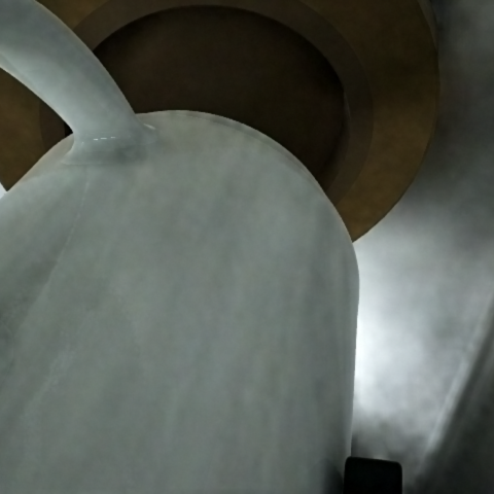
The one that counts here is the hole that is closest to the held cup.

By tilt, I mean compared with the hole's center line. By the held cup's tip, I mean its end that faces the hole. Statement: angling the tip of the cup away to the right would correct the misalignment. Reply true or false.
false
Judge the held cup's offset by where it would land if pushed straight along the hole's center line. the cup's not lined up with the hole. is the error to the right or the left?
to the left
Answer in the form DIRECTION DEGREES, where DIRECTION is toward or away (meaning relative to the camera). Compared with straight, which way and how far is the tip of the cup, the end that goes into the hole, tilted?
away 6.0
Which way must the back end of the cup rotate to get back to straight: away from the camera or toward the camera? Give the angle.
Away from the camera, 6.0°
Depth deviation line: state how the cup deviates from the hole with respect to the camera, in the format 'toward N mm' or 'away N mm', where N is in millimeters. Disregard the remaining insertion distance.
away 4.8 mm
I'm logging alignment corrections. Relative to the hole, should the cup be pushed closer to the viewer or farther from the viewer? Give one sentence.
It should be pushed closer to the viewer.
